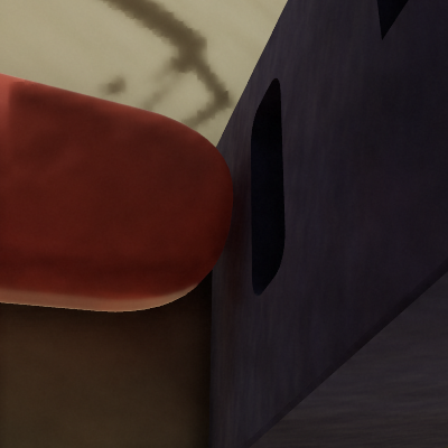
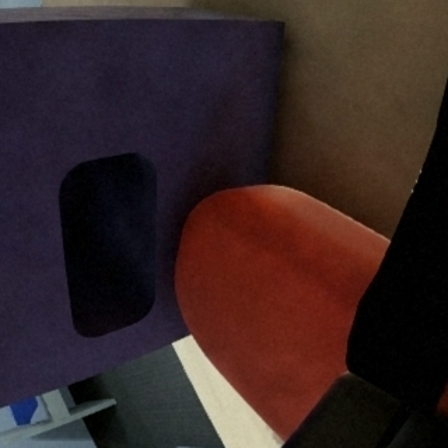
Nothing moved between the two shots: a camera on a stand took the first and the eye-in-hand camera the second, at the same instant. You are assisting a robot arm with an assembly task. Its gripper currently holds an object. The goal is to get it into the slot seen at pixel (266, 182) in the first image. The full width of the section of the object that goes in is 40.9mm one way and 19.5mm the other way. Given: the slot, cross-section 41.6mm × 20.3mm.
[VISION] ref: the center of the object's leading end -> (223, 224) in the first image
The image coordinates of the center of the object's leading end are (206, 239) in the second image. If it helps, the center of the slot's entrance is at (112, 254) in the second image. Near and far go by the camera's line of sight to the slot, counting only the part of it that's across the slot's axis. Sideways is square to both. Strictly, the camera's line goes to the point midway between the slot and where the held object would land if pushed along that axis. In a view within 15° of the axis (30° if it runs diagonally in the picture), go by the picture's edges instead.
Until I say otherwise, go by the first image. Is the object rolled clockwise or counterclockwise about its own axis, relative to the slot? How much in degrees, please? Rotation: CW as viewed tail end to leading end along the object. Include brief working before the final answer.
Across its leading end, its midline runs from (217, 271) to (228, 179)
Matched to the slot, that would run from (219, 269) to (227, 182)
So it's rolled about 7° clockwise
So: 7 degrees clockwise

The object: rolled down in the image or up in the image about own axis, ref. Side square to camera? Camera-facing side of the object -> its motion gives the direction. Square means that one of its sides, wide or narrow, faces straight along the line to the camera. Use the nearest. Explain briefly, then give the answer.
Across its leading end, its midline runs from (217, 271) to (228, 179)
Square to the camera, that would run from (212, 273) to (233, 176)
So it's rolled about 22° up in the image
So: Up

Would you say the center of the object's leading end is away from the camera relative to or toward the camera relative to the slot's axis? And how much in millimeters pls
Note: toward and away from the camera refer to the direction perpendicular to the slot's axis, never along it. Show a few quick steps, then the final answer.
The first image: leading end at (223, 224), slot at (266, 182)
The second image: leading end at (206, 239), slot at (112, 254)
Let g be the gap along the axis, d the offset away from the first image's camera, and s the offset downward in the first image
s ≈ 9.1 mm
In the first image it looks 7.6 mm out along the axis: 0.97 g + 0.26 d - 0.01 s = 7.6
In the second image it looks 11.6 mm out along the axis: 0.66 g + 0.66 d - 0.35 s = 11.6
Solving: g = 2.6 mm, d = 19.8 mm
So: 19.8 mm away

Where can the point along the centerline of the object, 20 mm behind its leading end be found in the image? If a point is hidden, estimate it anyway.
(124, 206)

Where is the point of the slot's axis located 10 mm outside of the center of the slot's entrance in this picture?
(213, 176)

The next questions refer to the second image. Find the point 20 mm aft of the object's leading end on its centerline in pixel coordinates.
(266, 291)

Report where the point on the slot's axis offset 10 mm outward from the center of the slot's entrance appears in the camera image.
(137, 280)

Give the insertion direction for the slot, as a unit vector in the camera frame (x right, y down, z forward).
[-0.64, -0.29, 0.71]

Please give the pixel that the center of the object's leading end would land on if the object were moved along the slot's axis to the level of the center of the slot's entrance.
(199, 233)

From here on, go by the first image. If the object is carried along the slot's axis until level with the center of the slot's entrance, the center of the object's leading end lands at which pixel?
(235, 225)
